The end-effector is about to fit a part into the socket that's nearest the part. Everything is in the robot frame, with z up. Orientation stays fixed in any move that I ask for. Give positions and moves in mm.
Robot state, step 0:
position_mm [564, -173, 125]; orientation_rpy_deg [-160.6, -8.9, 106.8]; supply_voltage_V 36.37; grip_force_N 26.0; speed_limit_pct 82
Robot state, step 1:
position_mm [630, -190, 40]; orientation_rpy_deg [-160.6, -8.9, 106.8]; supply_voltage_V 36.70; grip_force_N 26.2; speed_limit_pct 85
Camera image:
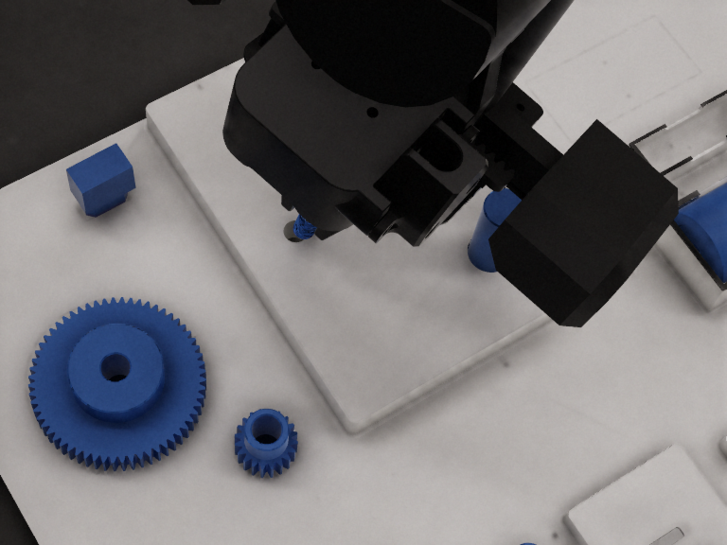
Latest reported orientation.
[-160.6, -8.9, 106.8]
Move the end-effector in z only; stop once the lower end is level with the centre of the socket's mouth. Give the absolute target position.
[630, -190, 38]
